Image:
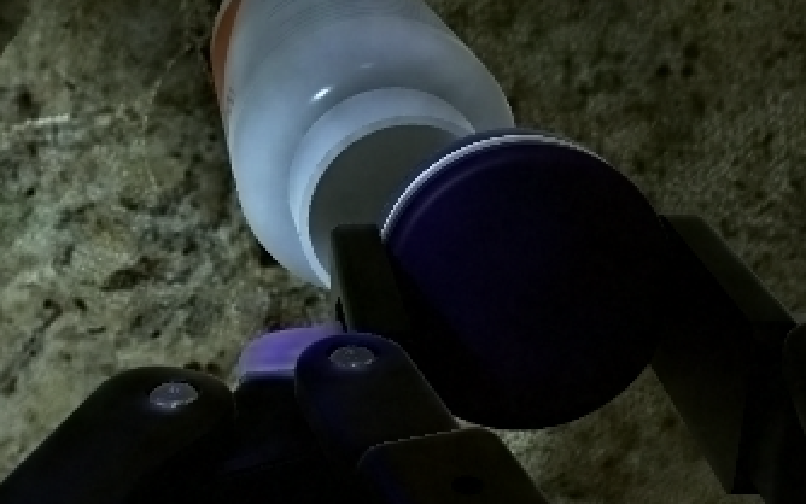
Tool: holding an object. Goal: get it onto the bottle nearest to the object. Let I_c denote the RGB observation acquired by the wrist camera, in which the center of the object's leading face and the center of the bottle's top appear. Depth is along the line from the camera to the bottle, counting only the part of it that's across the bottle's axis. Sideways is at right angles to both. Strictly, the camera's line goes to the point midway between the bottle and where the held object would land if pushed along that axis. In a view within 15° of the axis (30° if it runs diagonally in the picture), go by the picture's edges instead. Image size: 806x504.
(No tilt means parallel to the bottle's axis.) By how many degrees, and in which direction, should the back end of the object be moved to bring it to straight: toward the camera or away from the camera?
11°, away from the camera
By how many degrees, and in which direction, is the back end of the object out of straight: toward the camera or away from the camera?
11°, toward the camera
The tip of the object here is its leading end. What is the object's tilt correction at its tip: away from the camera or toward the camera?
The tip needs 11° toward the camera.
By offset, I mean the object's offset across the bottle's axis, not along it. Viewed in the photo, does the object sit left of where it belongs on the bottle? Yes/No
No
